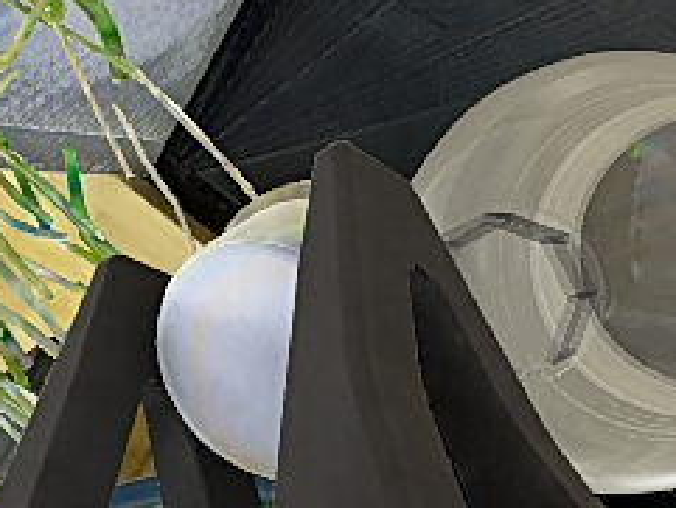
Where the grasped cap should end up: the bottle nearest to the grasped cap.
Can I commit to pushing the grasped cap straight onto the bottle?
Not yet. Tilt the grasped cap's back end 16° toward the top of the picture and 4° nearer to the camera, pivoting on its leading end. Shift the grasped cap 3.1 mm toward the bottom of the picture and 9.6 mm nearer to the camera. Then push it straight on.
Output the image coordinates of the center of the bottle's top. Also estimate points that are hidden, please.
(488, 302)
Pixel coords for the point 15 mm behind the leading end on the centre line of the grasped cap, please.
(279, 356)
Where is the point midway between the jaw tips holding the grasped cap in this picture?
(249, 221)
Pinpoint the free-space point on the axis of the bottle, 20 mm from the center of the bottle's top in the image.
(444, 312)
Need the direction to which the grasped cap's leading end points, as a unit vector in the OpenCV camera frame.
[0.40, -0.34, 0.85]
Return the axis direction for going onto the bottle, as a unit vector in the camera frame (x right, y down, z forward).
[0.41, -0.07, 0.91]
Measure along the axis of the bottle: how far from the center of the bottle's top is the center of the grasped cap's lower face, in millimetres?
33.6 mm
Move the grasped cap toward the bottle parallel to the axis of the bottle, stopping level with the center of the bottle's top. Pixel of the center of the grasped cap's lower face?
(421, 293)
